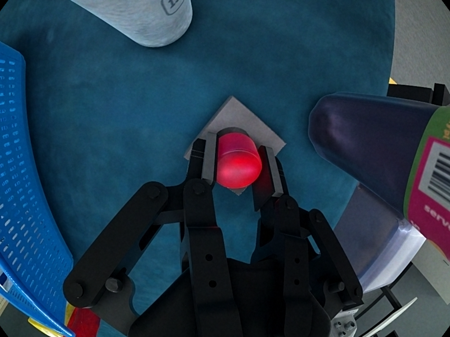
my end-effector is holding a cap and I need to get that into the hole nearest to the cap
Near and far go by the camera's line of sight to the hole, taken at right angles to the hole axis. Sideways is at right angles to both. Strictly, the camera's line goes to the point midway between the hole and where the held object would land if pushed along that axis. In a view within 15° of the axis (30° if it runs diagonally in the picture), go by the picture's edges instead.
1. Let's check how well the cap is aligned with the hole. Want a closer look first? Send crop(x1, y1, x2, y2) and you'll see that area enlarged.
crop(180, 90, 280, 190)
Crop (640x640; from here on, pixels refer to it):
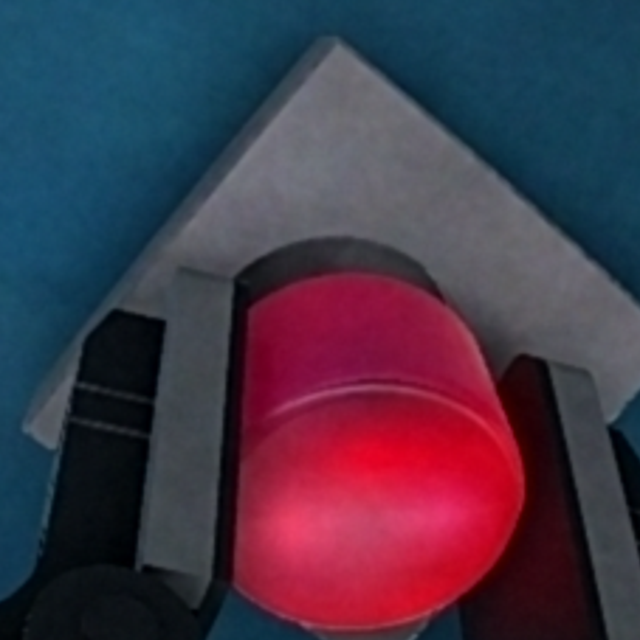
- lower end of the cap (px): [343, 403]
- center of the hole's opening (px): [333, 378]
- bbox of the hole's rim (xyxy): [188, 236, 474, 511]
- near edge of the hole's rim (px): [275, 249]
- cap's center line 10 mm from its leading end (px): [355, 459]
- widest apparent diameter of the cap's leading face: 289 px
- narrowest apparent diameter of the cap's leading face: 240 px
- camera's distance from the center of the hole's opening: 13.4 cm
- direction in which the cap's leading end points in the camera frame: [-0.07, -0.61, 0.79]
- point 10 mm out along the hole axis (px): [345, 405]
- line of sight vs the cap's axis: 33.4°
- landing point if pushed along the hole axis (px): [332, 378]
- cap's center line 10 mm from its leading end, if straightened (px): [357, 434]
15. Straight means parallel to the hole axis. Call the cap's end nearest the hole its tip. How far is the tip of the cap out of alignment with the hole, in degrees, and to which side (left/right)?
6.7 degrees, right
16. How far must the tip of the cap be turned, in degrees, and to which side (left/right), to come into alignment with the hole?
6.7 degrees, left
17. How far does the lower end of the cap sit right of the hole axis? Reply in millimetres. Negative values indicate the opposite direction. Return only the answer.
0
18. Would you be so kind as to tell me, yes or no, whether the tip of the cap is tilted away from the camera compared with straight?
No
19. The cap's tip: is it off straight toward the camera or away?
Toward, by 14.0°.
